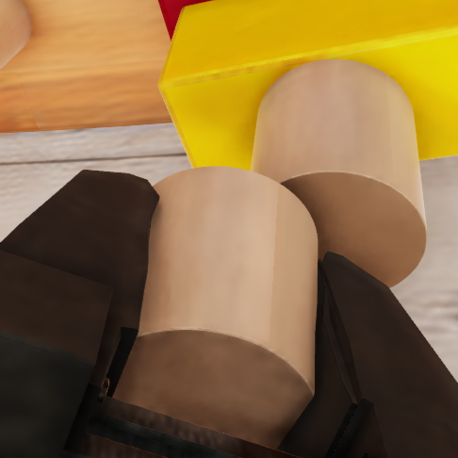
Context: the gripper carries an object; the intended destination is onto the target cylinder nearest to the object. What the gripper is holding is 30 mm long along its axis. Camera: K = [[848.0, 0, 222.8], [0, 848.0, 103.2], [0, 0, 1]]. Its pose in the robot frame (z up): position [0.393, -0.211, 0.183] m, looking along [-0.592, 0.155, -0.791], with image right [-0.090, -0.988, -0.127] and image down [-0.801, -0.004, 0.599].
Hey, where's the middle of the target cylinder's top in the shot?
(333, 240)

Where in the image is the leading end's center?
(223, 238)

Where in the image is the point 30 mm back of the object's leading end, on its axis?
(199, 406)

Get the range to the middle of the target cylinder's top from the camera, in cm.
13.5 cm

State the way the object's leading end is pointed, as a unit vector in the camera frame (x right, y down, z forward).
[0.10, -0.56, 0.82]

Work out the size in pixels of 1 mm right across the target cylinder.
6.5

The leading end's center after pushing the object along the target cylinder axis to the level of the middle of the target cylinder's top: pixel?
(226, 222)

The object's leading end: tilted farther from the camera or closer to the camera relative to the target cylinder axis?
Farther

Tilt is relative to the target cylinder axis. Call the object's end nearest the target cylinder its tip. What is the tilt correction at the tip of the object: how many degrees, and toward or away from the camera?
3° toward the camera

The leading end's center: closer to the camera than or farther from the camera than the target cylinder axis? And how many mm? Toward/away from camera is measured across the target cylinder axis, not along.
Closer, 1.4 mm

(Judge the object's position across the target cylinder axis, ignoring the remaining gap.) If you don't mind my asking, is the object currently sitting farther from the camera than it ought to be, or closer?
closer

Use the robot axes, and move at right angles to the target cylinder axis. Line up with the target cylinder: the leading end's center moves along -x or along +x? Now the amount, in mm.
-x, 3.4 mm

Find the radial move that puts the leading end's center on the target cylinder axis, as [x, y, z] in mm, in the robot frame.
[-3.4, -16.6, 0.0]

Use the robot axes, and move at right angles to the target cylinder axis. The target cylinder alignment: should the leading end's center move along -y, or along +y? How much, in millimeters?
-y, 16.6 mm

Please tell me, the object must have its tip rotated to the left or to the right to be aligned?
To the right.

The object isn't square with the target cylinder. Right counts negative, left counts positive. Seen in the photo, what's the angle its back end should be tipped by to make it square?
2°
